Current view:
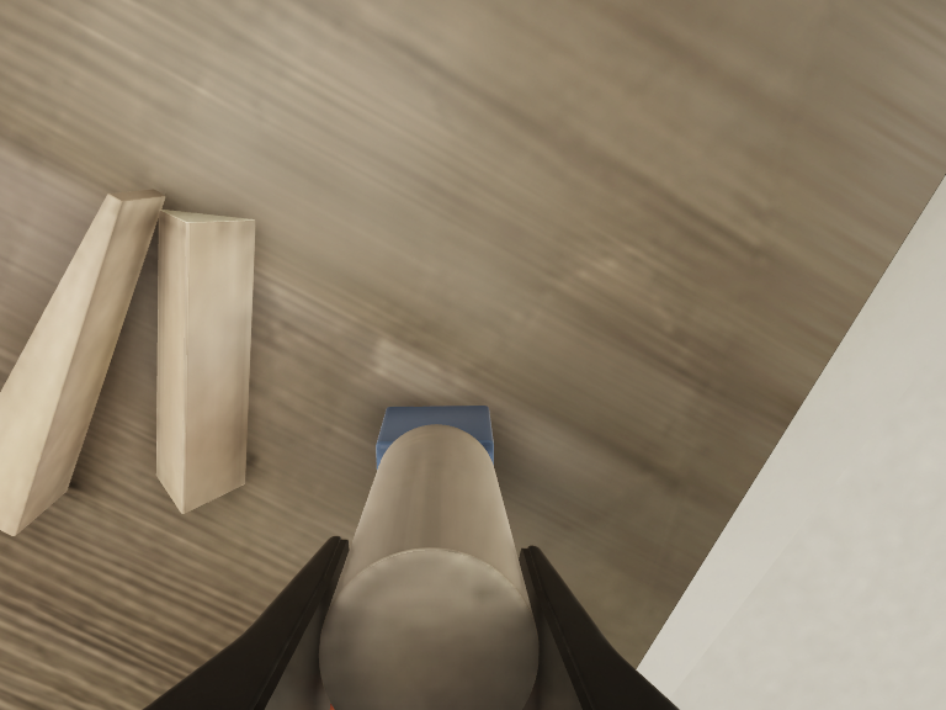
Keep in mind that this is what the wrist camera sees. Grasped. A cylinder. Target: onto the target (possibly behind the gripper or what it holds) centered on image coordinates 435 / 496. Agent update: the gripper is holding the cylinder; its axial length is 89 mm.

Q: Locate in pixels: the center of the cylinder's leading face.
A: (436, 483)
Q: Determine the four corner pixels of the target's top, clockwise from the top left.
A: (375, 443), (494, 441), (494, 548), (379, 549)
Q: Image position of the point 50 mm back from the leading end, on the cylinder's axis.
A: (433, 554)
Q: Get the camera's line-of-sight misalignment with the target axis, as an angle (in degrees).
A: 25°
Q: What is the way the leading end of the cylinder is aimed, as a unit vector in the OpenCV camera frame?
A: [-0.04, -0.09, 0.99]
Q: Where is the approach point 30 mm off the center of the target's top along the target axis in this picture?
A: (432, 556)
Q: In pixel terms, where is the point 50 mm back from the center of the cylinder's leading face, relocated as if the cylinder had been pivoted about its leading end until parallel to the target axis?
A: (430, 594)
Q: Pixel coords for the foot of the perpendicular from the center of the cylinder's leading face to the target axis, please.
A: (435, 503)
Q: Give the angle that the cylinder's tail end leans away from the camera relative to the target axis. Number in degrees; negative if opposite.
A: -9
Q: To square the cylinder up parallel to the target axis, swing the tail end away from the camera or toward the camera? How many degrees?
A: Away, 9°
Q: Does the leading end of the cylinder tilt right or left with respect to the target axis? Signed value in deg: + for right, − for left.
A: 0
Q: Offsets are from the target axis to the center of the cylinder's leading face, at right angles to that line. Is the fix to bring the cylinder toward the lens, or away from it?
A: Away from the lens, 5.5 mm.
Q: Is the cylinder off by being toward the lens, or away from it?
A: Toward the lens, 5.5 mm.
